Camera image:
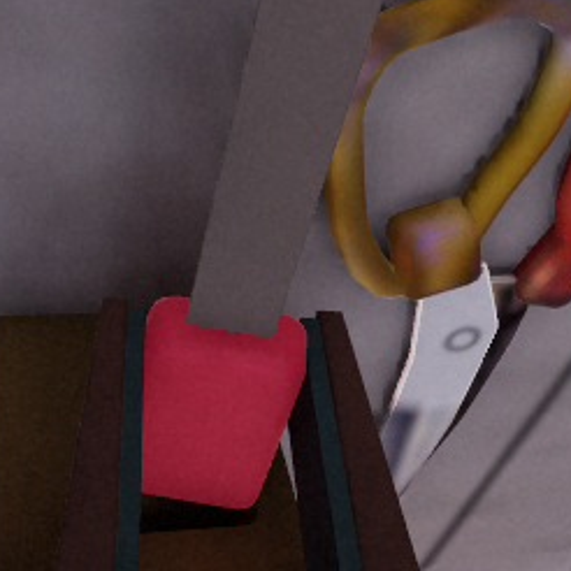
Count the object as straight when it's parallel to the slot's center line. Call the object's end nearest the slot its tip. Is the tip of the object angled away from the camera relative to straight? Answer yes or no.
yes

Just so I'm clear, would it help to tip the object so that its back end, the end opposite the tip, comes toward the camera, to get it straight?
No

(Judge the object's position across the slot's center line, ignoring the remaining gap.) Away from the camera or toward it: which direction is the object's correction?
Toward the camera.

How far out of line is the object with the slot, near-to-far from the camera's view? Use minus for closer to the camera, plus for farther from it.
+3.8 mm

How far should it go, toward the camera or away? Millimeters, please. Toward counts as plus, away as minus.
+3.8 mm

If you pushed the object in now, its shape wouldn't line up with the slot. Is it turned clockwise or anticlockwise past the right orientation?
It's turned clockwise past it.

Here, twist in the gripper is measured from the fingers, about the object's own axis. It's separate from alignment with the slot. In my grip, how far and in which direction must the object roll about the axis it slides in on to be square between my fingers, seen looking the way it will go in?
6° counterclockwise
